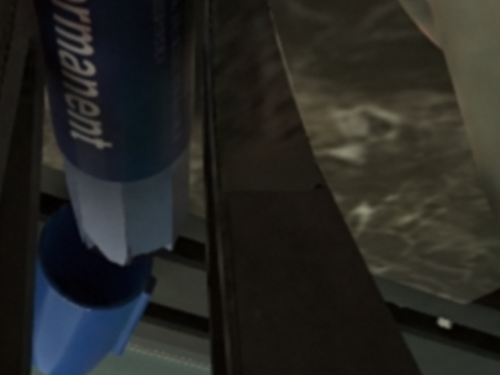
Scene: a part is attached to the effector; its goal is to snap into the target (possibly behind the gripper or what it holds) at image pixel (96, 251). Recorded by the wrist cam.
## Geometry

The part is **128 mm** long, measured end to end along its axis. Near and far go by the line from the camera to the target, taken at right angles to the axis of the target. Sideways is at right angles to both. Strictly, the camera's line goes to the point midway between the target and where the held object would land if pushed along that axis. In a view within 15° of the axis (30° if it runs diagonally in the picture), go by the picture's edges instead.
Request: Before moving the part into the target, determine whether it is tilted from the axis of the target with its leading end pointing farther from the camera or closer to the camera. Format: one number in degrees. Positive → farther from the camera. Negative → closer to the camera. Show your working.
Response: Leading end at [130, 210]
50 mm back along its center line: [116, 21]
If it were straight, that would be at [214, 9]
The difference has a component of 40.1 px closer to the camera
At about 5.95 px/mm, that's 40.1 / 5.95 = 6.7 mm
Its tail end leans asin(6.7 / 50) = 8° that way, so its leading end points farther from the camera
Answer: 8
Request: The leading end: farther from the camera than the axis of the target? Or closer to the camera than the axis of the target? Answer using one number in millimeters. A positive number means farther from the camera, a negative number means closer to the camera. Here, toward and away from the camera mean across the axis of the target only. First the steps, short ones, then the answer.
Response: Leading end at [130, 210], target at [96, 251]
Gap along the axis ≈ 20.1 mm
Pushed straight in, it lands at [106, 268]
Its miss has a component of 11.2 px closer to the camera
Scale that way ≈ 5.31 px/mm
Offset = 11.2 / 5.31 = 2.1 mm
Answer: -2.1
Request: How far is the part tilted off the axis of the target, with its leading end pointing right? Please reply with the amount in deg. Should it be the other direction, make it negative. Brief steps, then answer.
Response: Leading end at [130, 210]
50 mm back along its center line: [116, 21]
If it were straight, that would be at [214, 9]
The difference has a component of 85.4 px left
At about 8.1 px/mm, that's 85.4 / 8.1 = 10.5 mm
Its tail end leans asin(10.5 / 50) = 12° that way, so its leading end points right
Answer: 12
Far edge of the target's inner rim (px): [115, 206]
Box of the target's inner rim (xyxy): [42, 201, 149, 305]
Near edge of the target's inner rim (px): [76, 300]
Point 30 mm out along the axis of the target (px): [132, 159]
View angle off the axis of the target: 29 deg
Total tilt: 14 deg
